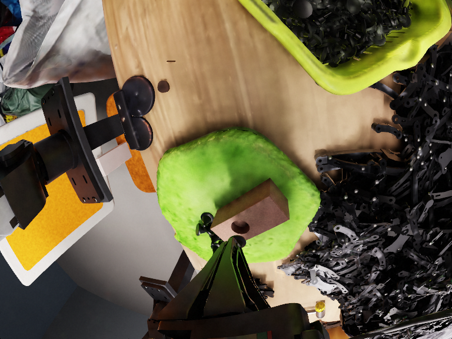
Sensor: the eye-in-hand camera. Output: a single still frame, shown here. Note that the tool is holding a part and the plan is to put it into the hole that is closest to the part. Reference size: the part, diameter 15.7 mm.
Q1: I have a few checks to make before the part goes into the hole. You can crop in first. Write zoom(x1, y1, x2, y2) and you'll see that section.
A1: zoom(200, 190, 300, 290)
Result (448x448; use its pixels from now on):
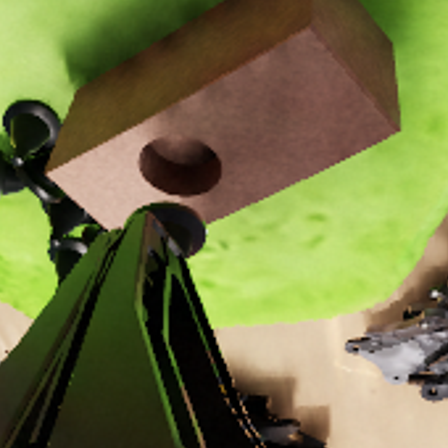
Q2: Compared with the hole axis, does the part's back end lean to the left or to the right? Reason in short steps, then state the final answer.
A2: Leading end at (164, 226)
10 mm back along its center line: (164, 265)
If it were straight, that would be at (156, 265)
The difference has a component of 8.3 px to the right
At about 5.5 px/mm, that's 8.3 / 5.5 = 1.5 mm
Its back end leans asin(1.5 / 10) = 9° that way, so its leading end points to the left
Final answer: Right
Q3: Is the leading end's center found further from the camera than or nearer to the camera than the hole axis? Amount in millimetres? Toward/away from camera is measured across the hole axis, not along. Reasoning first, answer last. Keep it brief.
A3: Leading end at (164, 226), hole at (179, 167)
Gap along the axis ≈ 20.7 mm
Pushed straight in, it lands at (180, 154)
Its miss has a component of 12.3 px nearer to the camera
Scale that way ≈ 3.41 px/mm
Offset = 12.3 / 3.41 = 3.6 mm
Final answer: 3.6 mm nearer
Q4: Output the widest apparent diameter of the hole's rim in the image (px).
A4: 85
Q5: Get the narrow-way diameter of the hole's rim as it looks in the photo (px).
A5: 60
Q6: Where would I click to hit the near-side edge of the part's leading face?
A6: (170, 198)
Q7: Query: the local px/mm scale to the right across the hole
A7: 4.7
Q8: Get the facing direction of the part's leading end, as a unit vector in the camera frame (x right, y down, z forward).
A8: [0.05, -0.44, 0.90]
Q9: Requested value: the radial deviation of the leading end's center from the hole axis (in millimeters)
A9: 3.6
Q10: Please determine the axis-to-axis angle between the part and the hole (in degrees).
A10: 9
